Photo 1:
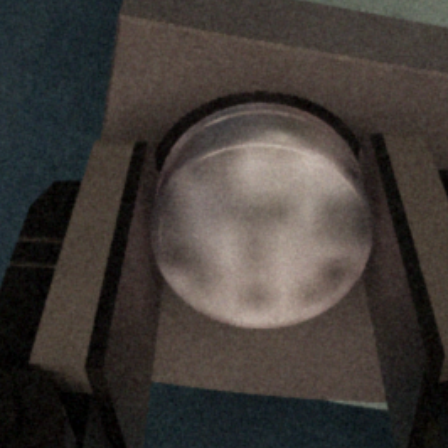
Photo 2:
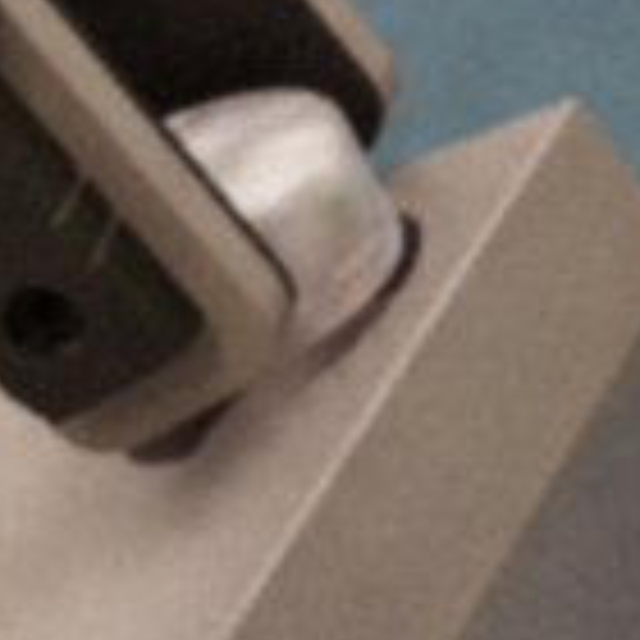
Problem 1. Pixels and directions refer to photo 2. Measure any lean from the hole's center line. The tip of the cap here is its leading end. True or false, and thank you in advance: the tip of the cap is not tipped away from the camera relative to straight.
False
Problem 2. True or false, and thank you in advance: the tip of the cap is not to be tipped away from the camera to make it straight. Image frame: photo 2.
True
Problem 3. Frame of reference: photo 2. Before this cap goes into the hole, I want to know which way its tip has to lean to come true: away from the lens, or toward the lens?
Toward the lens
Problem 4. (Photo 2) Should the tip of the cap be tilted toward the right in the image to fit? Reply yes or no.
yes
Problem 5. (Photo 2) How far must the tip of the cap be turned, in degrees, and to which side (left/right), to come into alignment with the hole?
12 degrees, right
